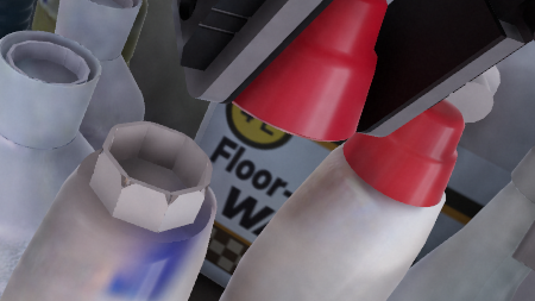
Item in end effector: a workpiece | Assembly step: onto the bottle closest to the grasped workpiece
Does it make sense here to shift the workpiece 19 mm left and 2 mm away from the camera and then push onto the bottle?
No. Tilt the workpiece's back end 5° towards the camera, pivoting on its leading end. Then make that move, and slide it straight on.
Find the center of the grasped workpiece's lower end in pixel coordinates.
(277, 95)
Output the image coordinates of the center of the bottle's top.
(159, 155)
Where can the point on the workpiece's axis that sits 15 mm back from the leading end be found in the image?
(310, 32)
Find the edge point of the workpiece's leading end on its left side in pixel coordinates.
(202, 60)
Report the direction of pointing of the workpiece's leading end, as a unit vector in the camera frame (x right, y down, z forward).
[-0.36, 0.82, 0.45]
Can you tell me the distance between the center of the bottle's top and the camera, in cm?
14.7 cm
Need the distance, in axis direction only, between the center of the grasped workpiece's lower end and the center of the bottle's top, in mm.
28 mm
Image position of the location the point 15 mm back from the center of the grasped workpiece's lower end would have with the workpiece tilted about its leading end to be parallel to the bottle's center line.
(308, 33)
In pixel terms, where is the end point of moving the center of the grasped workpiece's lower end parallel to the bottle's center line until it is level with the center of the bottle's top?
(229, 191)
